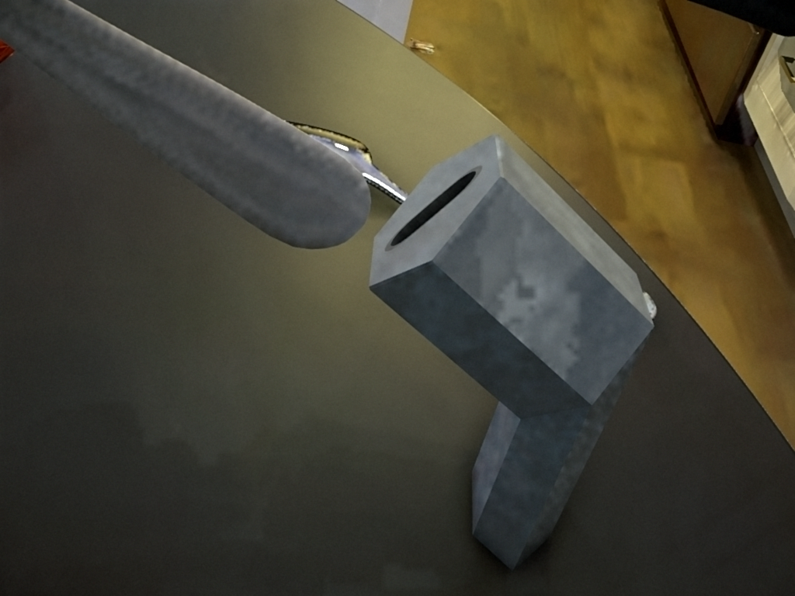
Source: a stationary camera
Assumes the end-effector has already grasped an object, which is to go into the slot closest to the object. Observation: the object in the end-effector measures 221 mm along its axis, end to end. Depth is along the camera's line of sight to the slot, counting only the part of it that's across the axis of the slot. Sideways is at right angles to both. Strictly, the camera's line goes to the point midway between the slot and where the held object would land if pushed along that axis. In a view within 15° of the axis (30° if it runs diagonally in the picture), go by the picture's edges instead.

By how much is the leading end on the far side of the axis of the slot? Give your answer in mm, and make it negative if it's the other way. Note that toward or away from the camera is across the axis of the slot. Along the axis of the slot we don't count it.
2

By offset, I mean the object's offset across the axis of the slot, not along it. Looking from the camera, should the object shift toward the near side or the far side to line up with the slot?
Near side

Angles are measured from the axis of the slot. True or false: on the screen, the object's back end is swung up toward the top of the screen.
False

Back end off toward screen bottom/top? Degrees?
Toward screen bottom, 8°

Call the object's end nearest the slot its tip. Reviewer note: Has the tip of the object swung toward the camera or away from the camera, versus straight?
The tip has swung 11° away from the camera.
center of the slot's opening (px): (432,209)
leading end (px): (357,230)
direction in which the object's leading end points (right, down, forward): [0.73, 0.45, 0.52]
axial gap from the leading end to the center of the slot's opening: 7 mm
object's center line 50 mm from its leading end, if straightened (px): (142,40)
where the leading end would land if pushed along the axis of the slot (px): (385,255)
